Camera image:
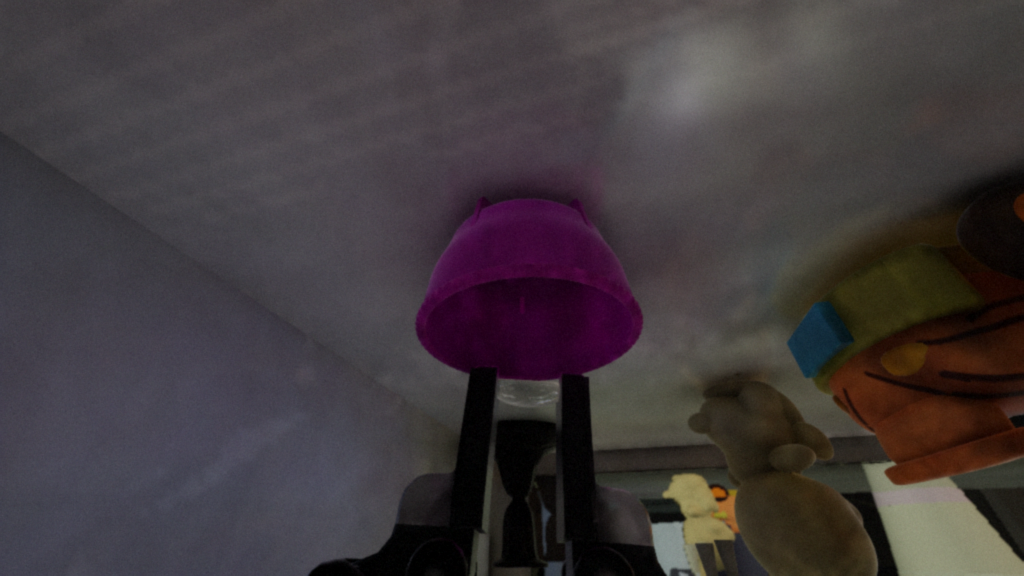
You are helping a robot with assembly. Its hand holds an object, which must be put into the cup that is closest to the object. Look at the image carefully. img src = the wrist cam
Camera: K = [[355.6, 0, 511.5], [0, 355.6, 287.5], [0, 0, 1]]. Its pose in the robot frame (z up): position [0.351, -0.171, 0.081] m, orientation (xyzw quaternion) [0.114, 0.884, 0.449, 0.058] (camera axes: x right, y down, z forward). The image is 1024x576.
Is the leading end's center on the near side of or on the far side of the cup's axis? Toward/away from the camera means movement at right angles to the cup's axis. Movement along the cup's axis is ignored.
far side

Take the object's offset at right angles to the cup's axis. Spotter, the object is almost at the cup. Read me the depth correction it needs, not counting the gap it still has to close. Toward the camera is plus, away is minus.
+15.4 mm

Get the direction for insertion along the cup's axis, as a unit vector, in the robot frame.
[0.00, 0.00, -1.00]

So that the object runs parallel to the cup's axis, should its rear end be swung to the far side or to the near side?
near side

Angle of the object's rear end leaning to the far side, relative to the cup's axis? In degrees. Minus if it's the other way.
21.6

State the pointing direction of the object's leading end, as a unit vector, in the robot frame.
[-0.15, -0.34, -0.93]

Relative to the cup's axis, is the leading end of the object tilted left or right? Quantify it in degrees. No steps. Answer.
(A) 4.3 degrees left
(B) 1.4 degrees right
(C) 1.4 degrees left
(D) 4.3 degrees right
D

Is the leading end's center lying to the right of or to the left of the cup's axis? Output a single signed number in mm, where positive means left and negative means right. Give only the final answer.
0.5

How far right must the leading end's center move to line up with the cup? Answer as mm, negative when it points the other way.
0.5

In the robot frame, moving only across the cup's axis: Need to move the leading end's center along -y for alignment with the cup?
yes
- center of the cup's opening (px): [528, 340]
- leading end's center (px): [527, 380]
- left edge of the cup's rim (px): [427, 342]
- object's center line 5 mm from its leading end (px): [527, 397]
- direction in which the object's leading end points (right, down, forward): [0.06, -0.97, 0.25]
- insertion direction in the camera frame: [0.00, -0.81, 0.59]
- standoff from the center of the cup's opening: 5.0 mm
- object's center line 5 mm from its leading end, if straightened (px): [528, 397]
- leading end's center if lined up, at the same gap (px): [528, 357]
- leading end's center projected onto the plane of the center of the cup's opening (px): [527, 364]
